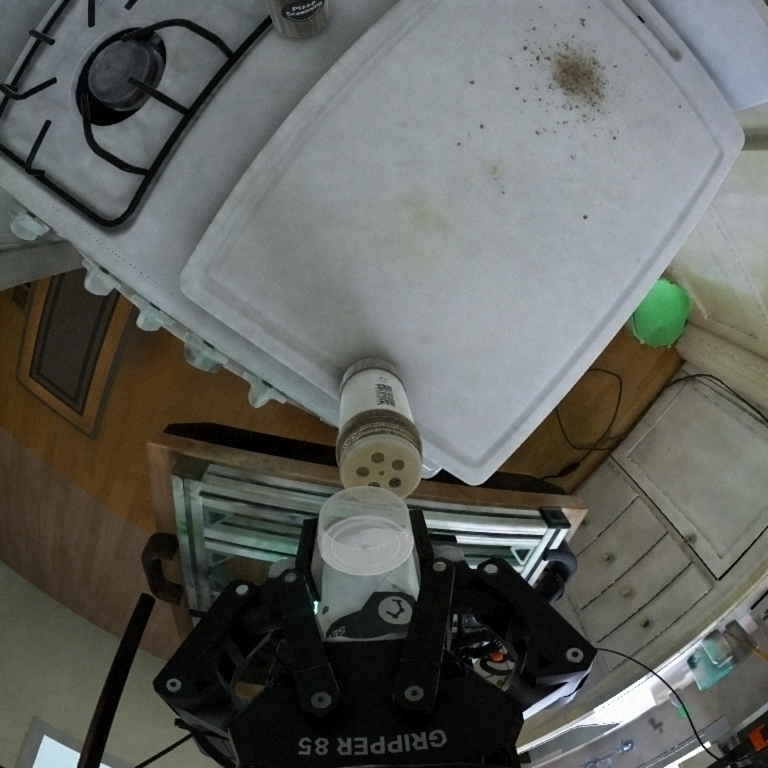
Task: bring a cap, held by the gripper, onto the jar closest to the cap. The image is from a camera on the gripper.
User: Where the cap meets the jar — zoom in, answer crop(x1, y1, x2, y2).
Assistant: crop(220, 400, 450, 630)
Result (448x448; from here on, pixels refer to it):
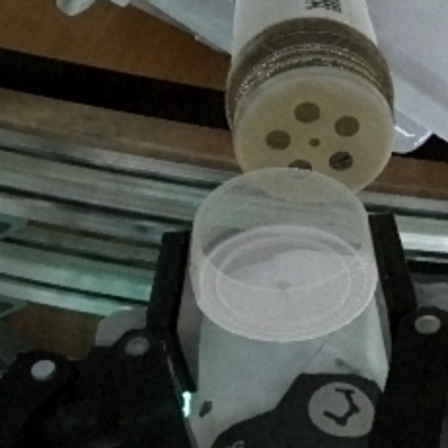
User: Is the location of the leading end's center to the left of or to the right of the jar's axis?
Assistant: Left
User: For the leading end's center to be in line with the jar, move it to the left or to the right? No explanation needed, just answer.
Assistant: Right
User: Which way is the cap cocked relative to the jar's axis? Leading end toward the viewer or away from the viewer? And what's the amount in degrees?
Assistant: 2 deg toward
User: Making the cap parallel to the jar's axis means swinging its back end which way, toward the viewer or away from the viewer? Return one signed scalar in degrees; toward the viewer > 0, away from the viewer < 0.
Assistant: 2
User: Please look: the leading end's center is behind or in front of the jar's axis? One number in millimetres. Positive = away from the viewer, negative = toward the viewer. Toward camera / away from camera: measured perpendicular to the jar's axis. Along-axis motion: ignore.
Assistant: 21
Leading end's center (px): (281, 234)
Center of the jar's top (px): (314, 143)
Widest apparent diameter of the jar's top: 163 px
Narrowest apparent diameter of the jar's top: 131 px
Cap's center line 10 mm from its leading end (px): (282, 262)
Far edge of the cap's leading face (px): (288, 290)
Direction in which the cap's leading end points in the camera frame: [-0.07, -0.42, 0.90]
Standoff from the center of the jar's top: 8 mm
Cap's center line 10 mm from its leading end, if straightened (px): (283, 261)
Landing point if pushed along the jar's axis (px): (280, 213)
